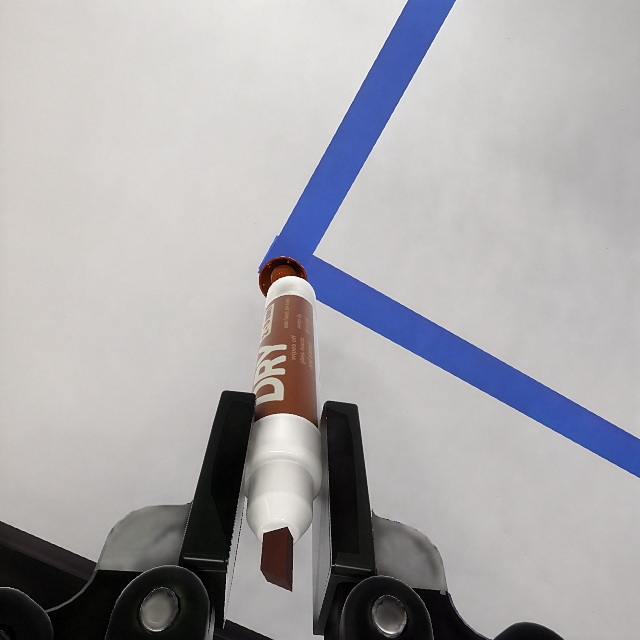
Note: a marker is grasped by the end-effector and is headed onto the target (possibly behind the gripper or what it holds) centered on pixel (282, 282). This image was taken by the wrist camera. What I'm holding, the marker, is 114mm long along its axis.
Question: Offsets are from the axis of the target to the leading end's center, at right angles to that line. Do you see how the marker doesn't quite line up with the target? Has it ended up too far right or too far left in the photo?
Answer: It's ended up too far right.
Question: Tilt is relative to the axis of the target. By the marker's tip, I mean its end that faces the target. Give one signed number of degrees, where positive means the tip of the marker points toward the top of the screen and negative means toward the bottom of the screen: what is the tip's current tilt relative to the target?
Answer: 13
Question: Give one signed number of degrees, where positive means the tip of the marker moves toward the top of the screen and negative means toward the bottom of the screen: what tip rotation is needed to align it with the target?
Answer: -13
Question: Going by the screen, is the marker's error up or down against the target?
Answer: The error is down on the screen.
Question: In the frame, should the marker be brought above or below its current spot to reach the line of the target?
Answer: Above
